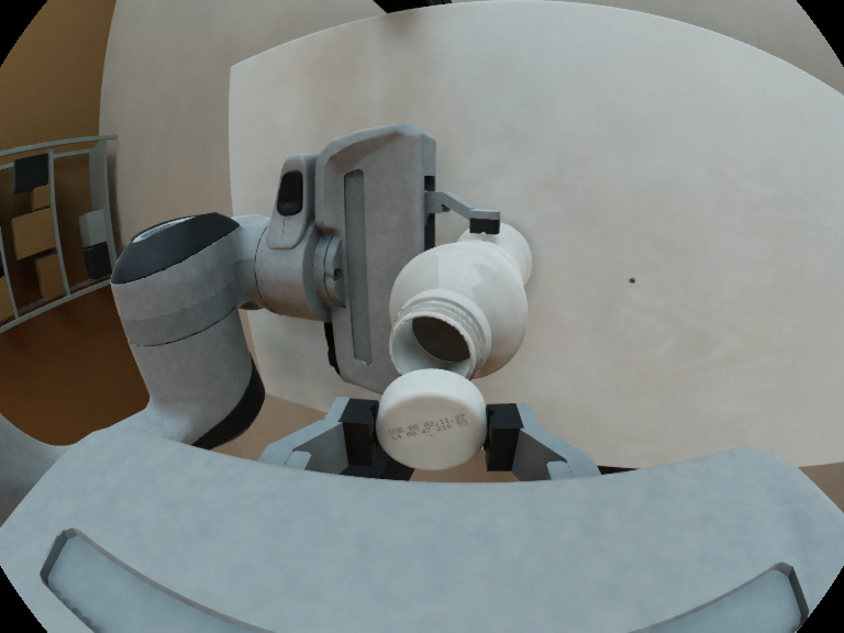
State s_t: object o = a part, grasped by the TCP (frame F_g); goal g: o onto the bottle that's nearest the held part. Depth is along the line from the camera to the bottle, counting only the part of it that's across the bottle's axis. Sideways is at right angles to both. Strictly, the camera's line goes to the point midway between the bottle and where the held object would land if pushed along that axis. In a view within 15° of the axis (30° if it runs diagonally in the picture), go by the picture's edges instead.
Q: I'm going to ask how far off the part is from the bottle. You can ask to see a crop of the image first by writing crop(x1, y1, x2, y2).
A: crop(280, 260, 520, 500)
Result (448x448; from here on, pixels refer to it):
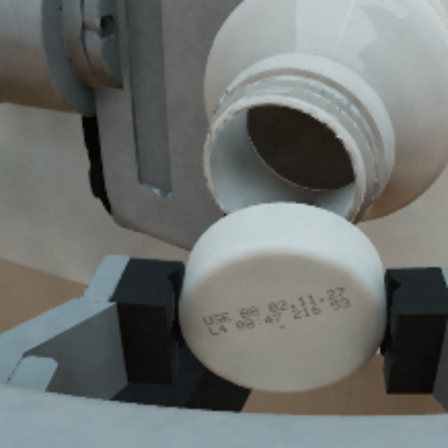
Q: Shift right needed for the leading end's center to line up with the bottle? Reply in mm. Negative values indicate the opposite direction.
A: -11.3
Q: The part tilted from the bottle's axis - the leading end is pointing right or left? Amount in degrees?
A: 14° left
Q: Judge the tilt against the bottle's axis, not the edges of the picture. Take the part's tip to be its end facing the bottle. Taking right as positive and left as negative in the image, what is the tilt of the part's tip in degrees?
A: -14°
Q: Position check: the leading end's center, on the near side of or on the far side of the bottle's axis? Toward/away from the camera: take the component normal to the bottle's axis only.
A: Far side
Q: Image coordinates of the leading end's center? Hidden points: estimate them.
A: (284, 284)
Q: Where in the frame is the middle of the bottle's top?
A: (279, 178)
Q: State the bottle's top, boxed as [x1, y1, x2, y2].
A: [201, 97, 364, 249]
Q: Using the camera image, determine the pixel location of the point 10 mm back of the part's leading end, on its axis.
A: (282, 318)
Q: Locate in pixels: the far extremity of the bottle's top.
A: (247, 237)
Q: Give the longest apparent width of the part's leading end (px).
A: 197
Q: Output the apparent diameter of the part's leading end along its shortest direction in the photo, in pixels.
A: 151
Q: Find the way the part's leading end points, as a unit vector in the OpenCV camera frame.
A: [0.06, -0.39, 0.92]
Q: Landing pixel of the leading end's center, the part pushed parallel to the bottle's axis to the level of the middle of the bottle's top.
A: (297, 259)
